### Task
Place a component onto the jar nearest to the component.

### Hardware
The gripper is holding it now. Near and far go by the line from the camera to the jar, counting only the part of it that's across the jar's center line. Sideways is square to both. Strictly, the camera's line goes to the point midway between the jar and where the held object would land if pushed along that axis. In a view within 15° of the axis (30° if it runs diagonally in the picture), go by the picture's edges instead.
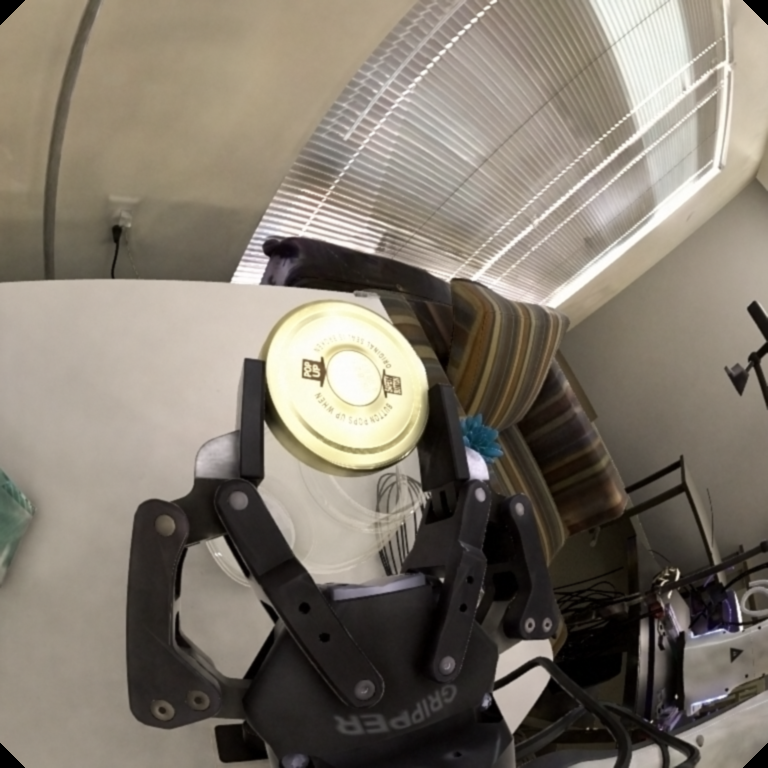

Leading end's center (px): [343, 387]
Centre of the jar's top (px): [379, 451]
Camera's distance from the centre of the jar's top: 14.8 cm
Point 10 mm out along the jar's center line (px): [394, 441]
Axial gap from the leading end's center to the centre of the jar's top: 13 mm
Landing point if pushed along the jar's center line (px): [326, 405]
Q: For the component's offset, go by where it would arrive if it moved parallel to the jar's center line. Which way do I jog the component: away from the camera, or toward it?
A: away
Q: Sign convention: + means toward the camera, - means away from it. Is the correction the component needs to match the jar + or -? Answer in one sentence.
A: The correction is -.
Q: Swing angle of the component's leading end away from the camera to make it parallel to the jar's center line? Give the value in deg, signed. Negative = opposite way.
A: -12
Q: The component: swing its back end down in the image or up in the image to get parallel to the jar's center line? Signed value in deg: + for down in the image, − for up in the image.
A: -3
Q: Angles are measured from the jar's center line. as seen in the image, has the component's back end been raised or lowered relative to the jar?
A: it's been lowered.
